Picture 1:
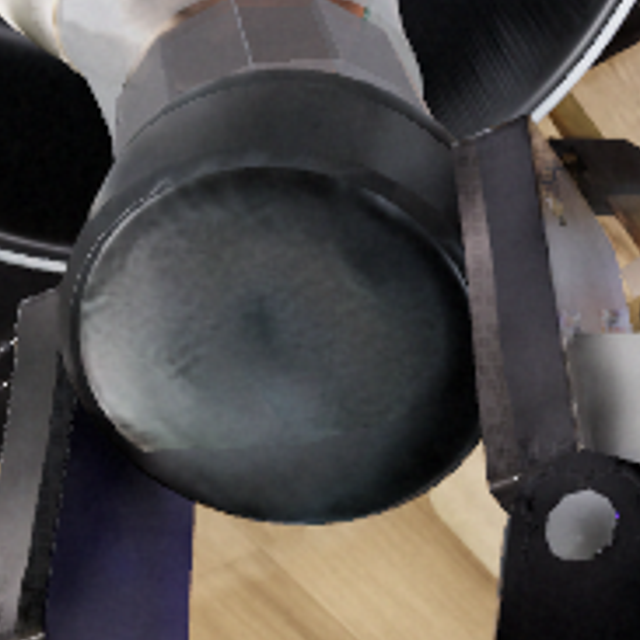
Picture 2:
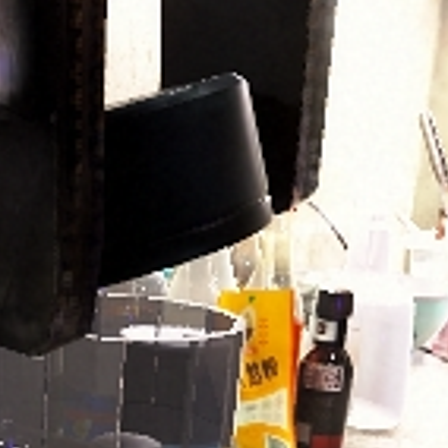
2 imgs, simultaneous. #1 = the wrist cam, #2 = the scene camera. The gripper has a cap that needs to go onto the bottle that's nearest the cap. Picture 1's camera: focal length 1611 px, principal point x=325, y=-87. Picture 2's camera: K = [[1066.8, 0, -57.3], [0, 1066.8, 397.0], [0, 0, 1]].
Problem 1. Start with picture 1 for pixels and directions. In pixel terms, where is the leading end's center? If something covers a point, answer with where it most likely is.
x=301, y=243
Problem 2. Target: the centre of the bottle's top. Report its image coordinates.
x=290, y=209
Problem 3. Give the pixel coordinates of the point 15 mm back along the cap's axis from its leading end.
x=280, y=325
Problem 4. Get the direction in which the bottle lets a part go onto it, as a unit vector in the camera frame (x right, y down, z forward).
[-0.17, -0.37, 0.91]
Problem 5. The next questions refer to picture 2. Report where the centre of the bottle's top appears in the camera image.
x=111, y=313
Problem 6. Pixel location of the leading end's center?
x=115, y=266
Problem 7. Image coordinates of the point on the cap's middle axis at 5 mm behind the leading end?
x=107, y=228
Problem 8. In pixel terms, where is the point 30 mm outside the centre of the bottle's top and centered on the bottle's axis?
x=127, y=72
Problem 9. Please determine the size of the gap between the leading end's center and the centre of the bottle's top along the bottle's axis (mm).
6.2 mm
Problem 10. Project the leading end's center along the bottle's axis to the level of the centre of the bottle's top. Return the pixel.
x=112, y=314
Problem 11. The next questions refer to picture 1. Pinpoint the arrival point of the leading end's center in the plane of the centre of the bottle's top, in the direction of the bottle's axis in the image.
x=291, y=209
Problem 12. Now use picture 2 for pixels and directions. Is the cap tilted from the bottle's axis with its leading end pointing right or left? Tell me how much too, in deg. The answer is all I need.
right, 17°
